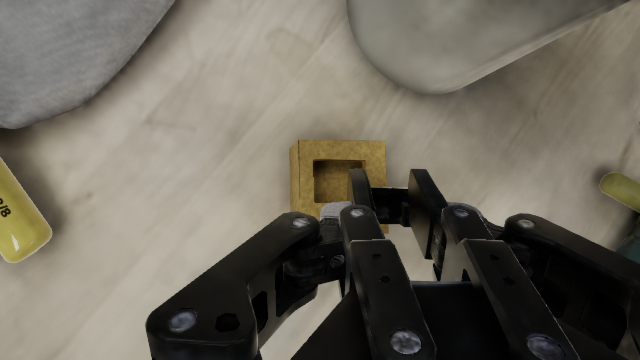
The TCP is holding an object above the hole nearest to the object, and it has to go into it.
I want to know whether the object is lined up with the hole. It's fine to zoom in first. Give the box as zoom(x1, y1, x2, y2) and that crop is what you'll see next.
zoom(260, 110, 460, 310)
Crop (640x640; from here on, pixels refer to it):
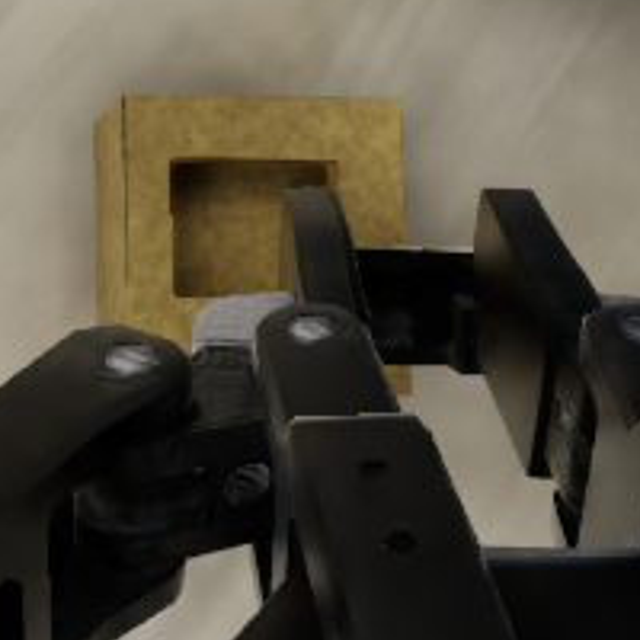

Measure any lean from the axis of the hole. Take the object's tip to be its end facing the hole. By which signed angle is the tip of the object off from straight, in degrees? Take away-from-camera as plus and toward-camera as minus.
+13°

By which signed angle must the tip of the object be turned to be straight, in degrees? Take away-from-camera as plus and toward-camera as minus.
-13°

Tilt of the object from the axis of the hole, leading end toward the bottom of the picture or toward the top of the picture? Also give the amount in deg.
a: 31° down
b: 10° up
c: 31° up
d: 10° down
b

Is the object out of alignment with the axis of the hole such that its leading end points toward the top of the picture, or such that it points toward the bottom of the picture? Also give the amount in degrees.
Up, 10°

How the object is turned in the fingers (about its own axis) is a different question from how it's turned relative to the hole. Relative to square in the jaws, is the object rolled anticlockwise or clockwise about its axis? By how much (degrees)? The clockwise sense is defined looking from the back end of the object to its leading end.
0°

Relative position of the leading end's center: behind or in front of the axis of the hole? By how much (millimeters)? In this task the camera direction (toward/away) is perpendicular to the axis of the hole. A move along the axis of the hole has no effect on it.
Behind, 14 mm
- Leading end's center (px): (392, 304)
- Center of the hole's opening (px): (258, 226)
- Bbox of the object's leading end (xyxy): [309, 243, 476, 364]
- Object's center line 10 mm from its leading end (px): (405, 318)
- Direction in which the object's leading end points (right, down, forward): [-0.02, -0.12, 0.99]
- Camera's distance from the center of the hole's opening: 18.7 cm
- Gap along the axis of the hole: 14 mm
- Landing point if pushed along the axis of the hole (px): (357, 305)
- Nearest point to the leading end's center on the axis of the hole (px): (286, 219)
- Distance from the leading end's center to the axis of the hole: 19 mm
